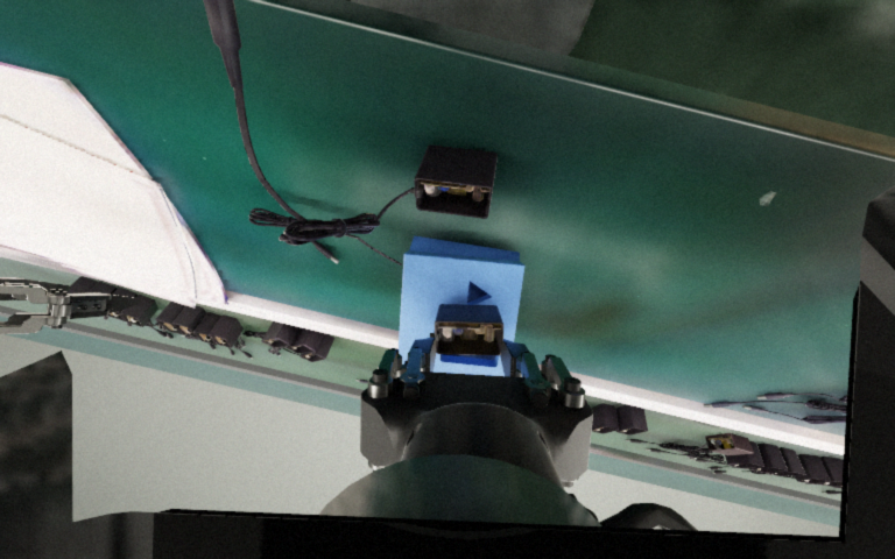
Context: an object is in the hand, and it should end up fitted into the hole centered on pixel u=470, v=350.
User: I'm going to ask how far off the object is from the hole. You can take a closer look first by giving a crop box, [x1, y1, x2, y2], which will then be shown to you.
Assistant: [370, 250, 530, 410]
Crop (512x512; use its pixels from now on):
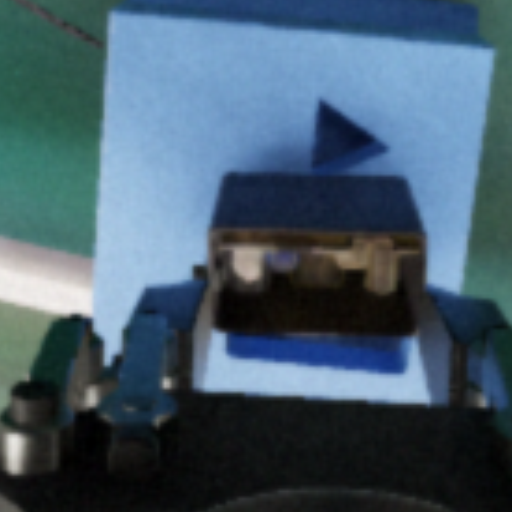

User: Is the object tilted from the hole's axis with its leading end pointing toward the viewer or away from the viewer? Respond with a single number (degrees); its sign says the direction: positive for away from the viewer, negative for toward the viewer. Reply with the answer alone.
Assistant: -2.1

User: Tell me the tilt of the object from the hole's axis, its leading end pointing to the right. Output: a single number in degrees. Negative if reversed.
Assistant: 0.5

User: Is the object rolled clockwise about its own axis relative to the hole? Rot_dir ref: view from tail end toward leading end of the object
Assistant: no

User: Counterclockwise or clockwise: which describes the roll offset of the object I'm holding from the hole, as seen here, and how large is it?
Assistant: Counterclockwise, 4.6°.

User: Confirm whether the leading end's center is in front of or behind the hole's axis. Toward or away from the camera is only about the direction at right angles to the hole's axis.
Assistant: in front

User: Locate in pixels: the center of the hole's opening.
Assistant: (320,319)

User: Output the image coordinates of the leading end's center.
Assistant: (313,219)

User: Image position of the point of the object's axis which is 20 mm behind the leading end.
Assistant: (314,249)

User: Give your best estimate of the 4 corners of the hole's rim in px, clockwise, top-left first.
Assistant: (232,262), (419,281), (406,376), (223,356)

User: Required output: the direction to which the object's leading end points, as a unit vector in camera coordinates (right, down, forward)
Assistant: [0.05, -0.23, 0.97]

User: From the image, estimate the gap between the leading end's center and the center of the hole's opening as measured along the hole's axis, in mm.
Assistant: 4

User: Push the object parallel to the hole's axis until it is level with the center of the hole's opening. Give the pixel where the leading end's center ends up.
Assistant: (313,214)
